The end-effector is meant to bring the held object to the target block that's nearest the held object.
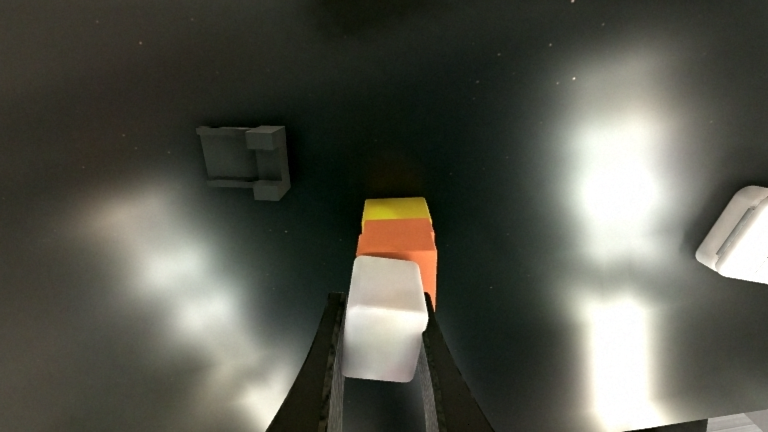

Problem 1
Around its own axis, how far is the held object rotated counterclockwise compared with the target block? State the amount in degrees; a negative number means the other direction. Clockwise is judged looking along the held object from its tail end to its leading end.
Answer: -10
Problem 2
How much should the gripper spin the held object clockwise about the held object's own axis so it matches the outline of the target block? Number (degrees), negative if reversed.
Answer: -10
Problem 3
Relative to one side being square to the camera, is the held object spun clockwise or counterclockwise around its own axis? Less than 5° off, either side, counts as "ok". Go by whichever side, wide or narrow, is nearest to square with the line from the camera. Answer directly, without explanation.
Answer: Clockwise
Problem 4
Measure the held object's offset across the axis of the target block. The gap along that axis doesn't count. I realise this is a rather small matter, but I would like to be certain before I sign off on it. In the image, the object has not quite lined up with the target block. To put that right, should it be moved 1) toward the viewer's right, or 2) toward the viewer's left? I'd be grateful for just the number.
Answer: 1
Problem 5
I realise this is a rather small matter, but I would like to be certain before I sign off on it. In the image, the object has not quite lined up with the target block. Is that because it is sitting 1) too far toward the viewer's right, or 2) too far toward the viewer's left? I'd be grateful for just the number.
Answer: 2
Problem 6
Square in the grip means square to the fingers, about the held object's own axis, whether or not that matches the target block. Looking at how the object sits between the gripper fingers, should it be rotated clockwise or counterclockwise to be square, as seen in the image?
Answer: Counterclockwise
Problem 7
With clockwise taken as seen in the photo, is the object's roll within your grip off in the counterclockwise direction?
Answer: No
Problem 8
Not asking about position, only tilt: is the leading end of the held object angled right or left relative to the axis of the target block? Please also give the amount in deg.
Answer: Left, 1°
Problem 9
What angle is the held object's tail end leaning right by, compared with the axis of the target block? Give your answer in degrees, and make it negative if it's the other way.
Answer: 1
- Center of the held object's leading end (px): (382, 289)
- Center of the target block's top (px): (397, 286)
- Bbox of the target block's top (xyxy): [355, 249, 437, 319]
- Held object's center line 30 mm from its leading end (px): (382, 345)
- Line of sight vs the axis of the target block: 37°
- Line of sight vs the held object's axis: 37°
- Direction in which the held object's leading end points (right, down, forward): [0.00, -0.41, 0.91]
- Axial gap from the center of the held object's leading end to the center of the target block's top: 2 mm
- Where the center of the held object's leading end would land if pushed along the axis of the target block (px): (382, 286)
